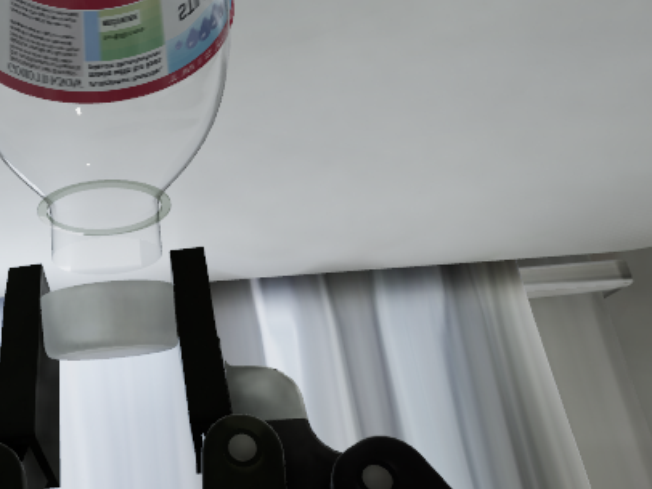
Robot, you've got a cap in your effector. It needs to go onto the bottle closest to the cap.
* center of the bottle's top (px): (107, 257)
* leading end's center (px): (108, 294)
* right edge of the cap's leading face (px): (178, 287)
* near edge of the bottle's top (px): (105, 237)
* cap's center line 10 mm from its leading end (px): (113, 344)
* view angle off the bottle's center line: 70°
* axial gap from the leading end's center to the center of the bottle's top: 7 mm
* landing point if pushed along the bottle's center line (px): (106, 261)
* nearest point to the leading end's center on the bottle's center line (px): (109, 291)

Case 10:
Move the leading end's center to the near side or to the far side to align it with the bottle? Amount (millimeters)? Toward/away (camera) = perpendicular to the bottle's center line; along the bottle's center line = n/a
2 mm to the near side

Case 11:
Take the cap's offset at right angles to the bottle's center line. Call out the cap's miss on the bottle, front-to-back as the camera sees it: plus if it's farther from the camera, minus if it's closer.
+2 mm

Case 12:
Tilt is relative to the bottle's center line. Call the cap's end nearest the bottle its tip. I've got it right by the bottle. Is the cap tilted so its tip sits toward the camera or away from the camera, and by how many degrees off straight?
Tip toward the camera, 6°
